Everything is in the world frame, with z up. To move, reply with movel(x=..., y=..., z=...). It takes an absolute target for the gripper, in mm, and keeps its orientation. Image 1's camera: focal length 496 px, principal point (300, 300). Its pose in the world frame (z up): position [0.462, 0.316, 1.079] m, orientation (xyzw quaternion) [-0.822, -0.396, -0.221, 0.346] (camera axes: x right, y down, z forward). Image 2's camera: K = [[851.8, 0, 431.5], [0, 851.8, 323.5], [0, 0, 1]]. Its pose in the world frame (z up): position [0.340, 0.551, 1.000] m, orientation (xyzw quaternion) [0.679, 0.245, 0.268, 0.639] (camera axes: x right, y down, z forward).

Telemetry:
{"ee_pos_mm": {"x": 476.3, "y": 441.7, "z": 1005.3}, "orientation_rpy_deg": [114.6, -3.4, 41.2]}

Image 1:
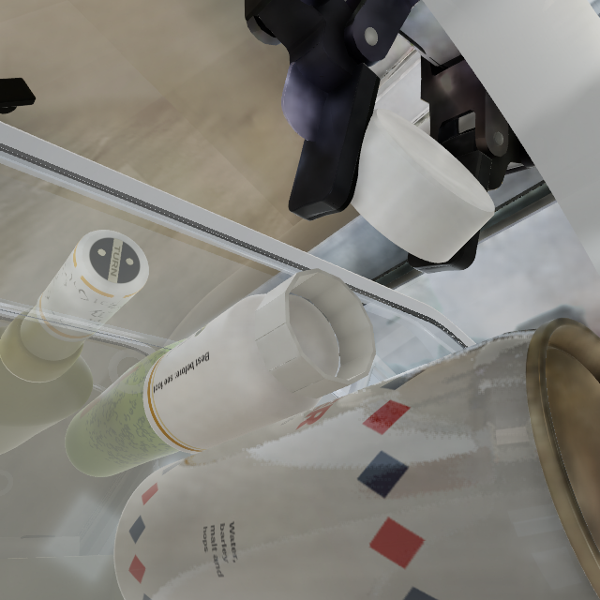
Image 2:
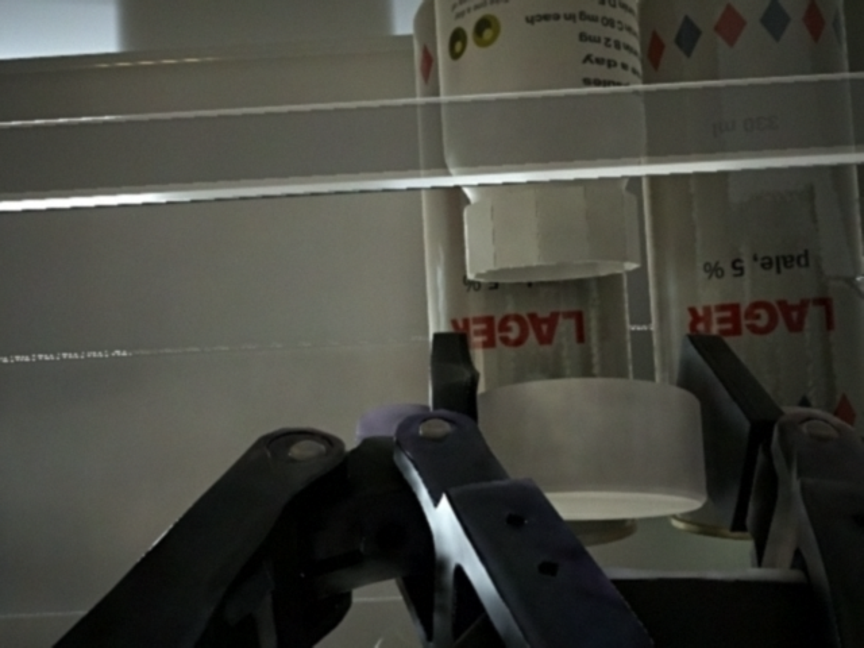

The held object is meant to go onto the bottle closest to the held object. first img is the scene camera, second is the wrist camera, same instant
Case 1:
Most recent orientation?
[114.6, -3.4, 41.2]

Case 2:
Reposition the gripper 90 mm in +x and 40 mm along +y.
movel(x=566.3, y=481.7, z=1005.3)
